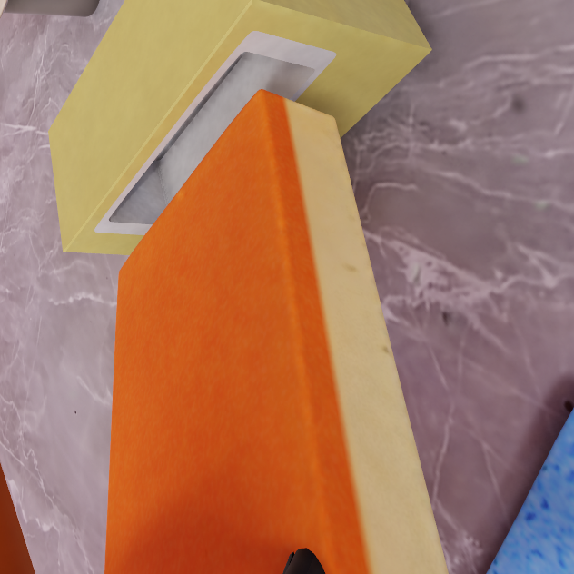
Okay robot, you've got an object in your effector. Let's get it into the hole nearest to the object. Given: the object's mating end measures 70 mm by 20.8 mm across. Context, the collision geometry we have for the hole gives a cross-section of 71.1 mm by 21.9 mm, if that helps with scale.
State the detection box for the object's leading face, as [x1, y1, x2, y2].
[117, 82, 337, 285]

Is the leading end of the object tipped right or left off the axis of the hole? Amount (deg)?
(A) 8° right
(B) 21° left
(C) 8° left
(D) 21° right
A

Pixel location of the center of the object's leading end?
[216, 198]

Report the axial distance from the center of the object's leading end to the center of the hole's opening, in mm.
15.2

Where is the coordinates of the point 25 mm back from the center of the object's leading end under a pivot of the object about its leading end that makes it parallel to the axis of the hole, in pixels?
[243, 296]

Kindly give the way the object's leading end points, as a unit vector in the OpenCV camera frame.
[-0.04, -0.68, 0.73]

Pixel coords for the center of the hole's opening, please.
[202, 152]

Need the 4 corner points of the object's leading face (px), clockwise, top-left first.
[256, 82], [337, 115], [186, 285], [117, 266]

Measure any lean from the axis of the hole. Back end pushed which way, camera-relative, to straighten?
Away from the camera.

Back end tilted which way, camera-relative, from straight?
Toward the camera.

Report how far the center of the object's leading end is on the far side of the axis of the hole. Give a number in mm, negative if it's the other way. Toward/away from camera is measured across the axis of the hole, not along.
-2.3

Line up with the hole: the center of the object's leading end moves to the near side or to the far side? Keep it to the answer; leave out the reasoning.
Far side

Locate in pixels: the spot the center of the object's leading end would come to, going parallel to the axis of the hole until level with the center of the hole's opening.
[202, 147]
